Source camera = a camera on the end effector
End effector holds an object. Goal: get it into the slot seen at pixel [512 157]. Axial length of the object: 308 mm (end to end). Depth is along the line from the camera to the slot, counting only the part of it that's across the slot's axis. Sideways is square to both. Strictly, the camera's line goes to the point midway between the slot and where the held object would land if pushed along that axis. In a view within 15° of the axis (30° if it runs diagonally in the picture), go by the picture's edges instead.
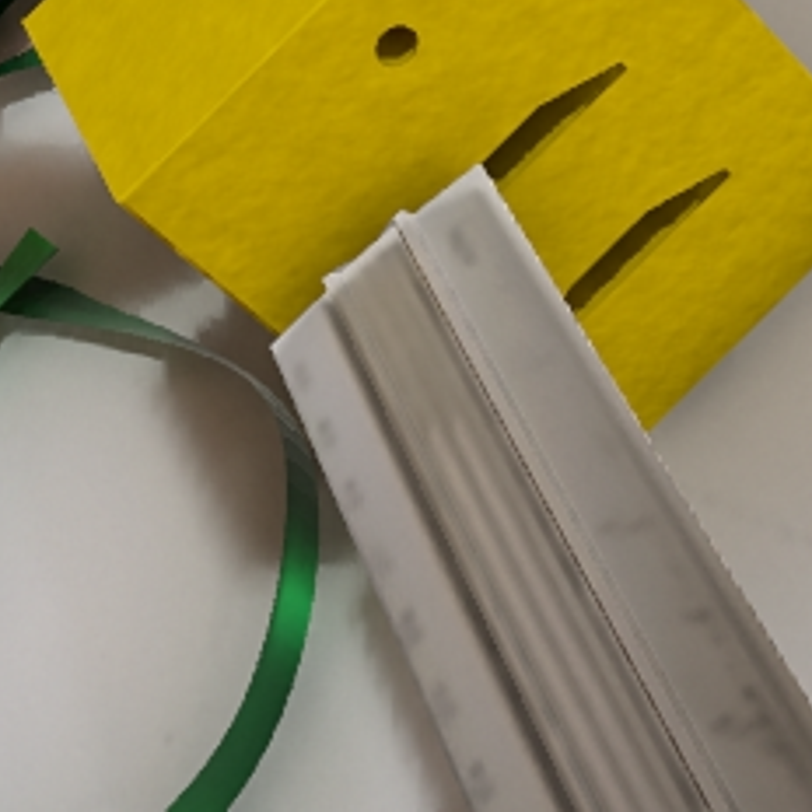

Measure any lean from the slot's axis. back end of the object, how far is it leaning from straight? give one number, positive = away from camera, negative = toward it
+2.2°
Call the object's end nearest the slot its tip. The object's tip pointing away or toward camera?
toward
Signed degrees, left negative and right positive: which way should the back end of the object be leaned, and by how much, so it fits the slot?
+4.8°
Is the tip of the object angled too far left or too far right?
Too far right
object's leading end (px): (370,252)
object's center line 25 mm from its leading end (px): (443,394)
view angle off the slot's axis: 37.9°
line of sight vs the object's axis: 40.4°
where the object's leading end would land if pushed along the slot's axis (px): (353,227)
